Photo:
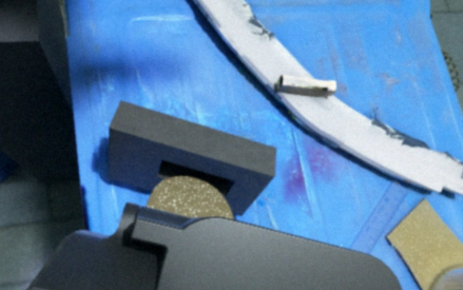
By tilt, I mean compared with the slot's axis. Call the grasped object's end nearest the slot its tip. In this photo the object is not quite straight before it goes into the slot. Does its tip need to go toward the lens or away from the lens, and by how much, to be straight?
Toward the lens, 4°

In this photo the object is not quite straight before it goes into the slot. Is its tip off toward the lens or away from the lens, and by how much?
Away from the lens, 4°

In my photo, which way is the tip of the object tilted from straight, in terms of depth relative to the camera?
Away from the camera
